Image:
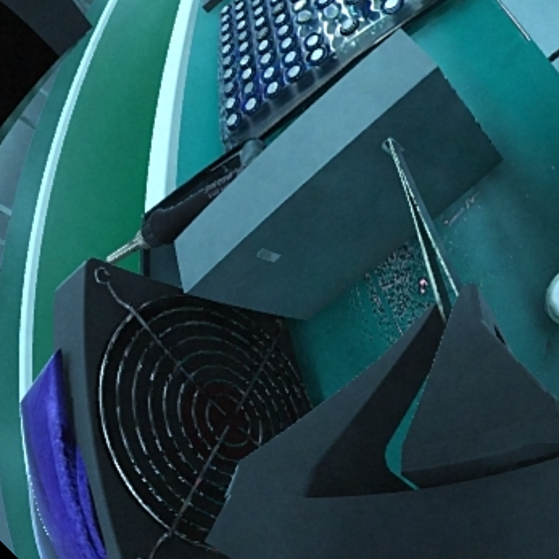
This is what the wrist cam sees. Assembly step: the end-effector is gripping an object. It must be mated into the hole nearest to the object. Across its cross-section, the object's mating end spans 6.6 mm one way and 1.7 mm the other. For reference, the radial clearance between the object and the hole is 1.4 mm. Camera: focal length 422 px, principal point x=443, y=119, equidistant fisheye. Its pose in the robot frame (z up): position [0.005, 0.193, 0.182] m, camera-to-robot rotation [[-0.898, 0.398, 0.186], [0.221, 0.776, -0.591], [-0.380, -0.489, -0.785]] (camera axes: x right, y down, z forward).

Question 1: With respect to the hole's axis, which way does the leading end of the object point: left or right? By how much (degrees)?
right, 13°
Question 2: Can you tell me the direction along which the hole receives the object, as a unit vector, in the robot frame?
[0.35, -0.94, 0.00]
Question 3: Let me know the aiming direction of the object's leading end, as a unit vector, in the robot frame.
[0.09, -0.98, 0.16]
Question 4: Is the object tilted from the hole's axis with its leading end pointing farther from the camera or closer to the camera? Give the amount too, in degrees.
closer, 11°
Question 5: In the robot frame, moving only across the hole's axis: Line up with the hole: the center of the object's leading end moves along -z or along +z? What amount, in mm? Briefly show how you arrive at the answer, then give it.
Move right ≈ -1.2 mm, along [-0.93, -0.34, -0.13]
Move farther from the camera ≈ 8.4 mm, along [0.12, 0.05, -0.99]
z: -1.2 × -0.13 + 8.4 × -0.99 = -8.2 mm
So: -z, 8.2 mm
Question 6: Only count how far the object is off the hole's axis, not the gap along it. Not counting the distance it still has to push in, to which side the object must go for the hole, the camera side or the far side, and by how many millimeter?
To the far side, 8.4 mm.
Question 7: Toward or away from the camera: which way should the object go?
Away from the camera
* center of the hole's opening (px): x=392, y=147
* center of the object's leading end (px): x=392, y=141
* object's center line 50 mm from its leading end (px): x=445, y=279
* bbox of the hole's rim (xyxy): [382, 138, 402, 156]
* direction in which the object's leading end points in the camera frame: [-0.36, -0.80, 0.47]
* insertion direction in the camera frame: [-0.52, -0.59, 0.62]
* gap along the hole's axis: 4.9 mm
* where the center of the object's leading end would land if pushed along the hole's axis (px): x=386, y=133
